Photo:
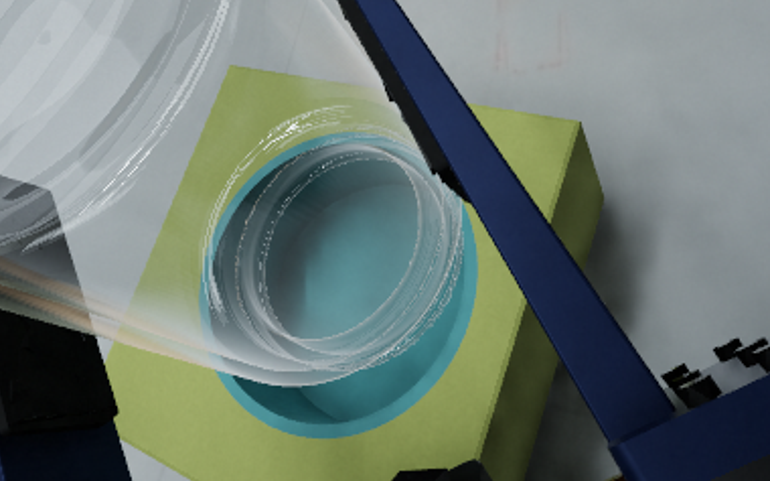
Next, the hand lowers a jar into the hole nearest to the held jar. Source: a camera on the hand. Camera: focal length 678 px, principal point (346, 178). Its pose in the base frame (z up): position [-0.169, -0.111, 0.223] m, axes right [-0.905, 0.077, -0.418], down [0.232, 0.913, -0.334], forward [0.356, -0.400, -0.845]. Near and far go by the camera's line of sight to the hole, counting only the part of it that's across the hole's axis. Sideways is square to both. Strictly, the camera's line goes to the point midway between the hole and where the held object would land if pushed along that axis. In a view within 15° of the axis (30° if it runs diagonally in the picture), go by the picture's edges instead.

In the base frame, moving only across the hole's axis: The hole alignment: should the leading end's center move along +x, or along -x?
+x
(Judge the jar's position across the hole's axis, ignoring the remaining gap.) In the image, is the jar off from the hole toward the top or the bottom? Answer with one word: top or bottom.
top
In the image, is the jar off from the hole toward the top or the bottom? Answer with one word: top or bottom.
top
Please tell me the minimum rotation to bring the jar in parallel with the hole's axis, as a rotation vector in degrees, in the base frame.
[-5, -2, 0]
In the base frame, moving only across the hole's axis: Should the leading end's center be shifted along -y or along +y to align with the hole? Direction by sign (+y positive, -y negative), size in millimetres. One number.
3.1
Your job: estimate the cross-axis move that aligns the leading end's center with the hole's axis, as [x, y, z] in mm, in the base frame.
[9.6, 3.1, 0.0]
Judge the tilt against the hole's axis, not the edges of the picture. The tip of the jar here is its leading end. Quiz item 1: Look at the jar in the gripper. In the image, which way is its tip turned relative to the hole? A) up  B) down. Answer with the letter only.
B
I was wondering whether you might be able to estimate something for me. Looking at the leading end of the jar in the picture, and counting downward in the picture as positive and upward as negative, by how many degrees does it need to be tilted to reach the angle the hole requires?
-3°
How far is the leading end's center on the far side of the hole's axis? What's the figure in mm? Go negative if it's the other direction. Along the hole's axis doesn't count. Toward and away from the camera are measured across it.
-5.9
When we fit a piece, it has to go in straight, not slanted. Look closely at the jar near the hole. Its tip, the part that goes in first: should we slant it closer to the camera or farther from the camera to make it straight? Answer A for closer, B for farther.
B
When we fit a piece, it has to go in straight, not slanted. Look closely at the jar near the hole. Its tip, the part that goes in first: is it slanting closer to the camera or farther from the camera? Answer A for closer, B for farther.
A
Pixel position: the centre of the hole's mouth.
(326, 274)
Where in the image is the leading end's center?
(353, 253)
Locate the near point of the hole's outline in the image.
(447, 340)
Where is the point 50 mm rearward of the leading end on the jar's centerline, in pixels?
(245, 176)
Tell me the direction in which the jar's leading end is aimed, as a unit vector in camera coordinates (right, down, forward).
[0.45, 0.40, 0.80]
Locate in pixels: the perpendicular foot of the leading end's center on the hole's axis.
(321, 271)
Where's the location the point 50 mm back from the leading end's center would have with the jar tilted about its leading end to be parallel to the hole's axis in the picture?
(251, 193)
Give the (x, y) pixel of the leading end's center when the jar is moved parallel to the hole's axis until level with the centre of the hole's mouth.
(357, 256)
